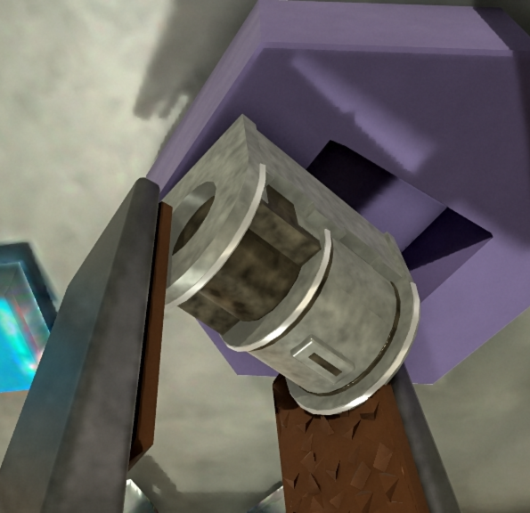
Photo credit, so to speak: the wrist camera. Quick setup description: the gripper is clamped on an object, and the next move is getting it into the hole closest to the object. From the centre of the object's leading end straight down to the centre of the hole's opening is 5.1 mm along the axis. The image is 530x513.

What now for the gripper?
Swing the object's rear end 4 deg left, pivoting on its leading end. Roll it 9 deg counterclockwise, as seen from its rear end. Move the object 0.0170 m right and 0.0100 m away from the camera. Then slide it straight in.
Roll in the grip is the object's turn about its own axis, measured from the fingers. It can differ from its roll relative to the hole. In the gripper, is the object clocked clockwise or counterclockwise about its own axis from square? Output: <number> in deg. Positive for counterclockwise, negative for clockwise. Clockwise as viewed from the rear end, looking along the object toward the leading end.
-8
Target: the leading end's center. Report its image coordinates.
(266, 232)
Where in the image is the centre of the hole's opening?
(362, 245)
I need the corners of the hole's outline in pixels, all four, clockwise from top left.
(332, 136), (495, 235), (387, 333), (236, 255)
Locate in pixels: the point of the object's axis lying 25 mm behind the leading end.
(280, 323)
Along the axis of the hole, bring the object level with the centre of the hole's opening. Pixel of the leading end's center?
(265, 216)
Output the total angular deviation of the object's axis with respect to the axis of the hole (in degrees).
4 deg
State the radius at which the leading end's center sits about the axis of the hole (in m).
0.0197 m
